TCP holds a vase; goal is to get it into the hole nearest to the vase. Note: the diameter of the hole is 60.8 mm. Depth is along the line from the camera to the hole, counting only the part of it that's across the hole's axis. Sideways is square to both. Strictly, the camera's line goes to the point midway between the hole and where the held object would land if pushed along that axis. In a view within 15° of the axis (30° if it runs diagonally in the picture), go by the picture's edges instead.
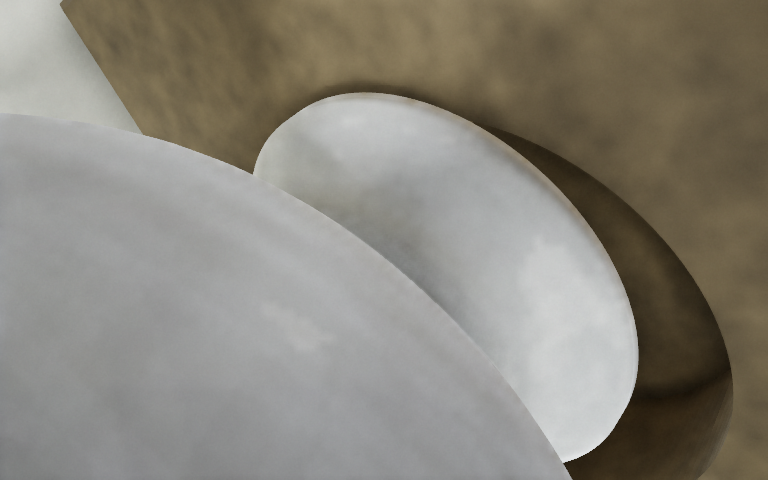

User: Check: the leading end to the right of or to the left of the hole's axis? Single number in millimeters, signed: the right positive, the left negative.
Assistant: -7.7

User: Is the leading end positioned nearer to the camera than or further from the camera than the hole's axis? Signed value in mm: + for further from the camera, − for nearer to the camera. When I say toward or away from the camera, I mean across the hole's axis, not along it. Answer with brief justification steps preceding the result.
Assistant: Leading end at (423, 293), hole at (476, 332)
Gap along the axis ≈ 9.7 mm
Pushed straight in, it lands at (468, 244)
Its miss has a component of 62.3 px nearer to the camera
Scale that way ≈ 5.21 px/mm
Offset = 62.3 / 5.21 = 12.0 mm
Final answer: -12.0

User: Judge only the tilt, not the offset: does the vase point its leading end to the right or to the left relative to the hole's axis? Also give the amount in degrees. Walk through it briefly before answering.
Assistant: Leading end at (423, 293)
20 mm back along its center line: (302, 428)
If it were straight, that would be at (301, 427)
The difference has a component of 1.0 px to the right
At about 11.31 px/mm, that's 1.0 / 11.31 = 0.1 mm
Its tail end leans asin(0.1 / 20) = 0° that way
Final answer: 0 degrees

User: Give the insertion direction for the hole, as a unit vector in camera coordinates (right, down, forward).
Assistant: [0.58, -0.54, 0.61]

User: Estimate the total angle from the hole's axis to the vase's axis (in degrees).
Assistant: 0
